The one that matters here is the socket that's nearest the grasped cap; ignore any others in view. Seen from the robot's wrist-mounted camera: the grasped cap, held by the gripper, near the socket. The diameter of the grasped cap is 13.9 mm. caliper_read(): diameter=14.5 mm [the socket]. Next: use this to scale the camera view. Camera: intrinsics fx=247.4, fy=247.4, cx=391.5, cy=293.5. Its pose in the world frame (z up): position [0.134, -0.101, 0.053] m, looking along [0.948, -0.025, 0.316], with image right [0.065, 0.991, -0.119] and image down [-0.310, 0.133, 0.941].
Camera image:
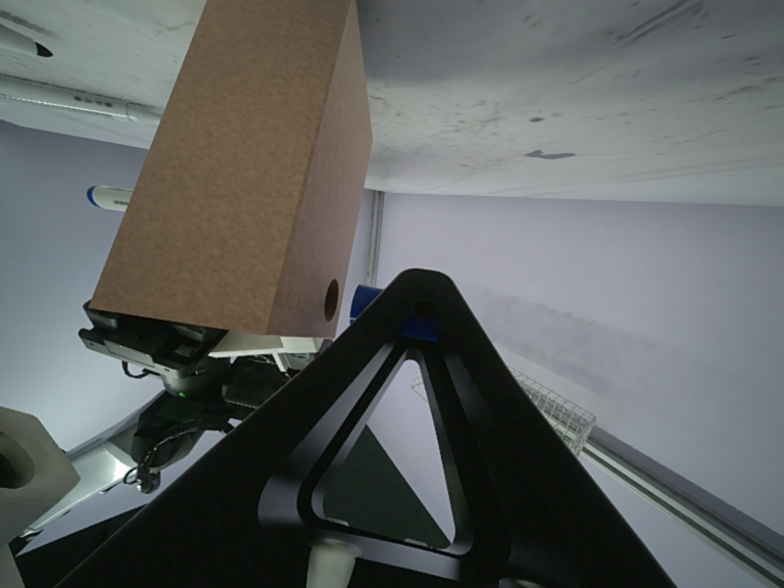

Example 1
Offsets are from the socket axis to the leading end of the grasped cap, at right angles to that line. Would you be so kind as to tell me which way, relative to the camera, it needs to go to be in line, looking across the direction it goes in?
Away from the camera
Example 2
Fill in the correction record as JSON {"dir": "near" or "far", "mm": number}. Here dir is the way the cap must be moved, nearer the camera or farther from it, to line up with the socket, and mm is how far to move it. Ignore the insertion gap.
{"dir": "far", "mm": 1.8}
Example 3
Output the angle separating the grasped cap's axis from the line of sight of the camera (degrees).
79
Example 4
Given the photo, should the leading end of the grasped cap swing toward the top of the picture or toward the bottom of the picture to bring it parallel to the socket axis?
Down
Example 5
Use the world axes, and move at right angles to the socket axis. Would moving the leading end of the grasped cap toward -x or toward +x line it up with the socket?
+x
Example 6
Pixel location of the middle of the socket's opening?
(332, 300)
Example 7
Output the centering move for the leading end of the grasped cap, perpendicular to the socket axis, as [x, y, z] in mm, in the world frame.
[1.8, 0.1, 0.4]
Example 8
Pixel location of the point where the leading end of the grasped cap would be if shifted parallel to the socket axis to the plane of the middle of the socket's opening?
(330, 301)
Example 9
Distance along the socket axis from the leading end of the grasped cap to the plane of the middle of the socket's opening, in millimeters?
8.5 mm
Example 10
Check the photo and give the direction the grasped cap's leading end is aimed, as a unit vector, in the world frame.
[0.05, -1.00, -0.04]
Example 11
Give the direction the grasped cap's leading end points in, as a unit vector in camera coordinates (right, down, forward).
[-0.98, -0.19, 0.06]
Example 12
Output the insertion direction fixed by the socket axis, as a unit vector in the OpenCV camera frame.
[-0.99, -0.14, 0.05]
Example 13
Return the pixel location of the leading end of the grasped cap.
(355, 304)
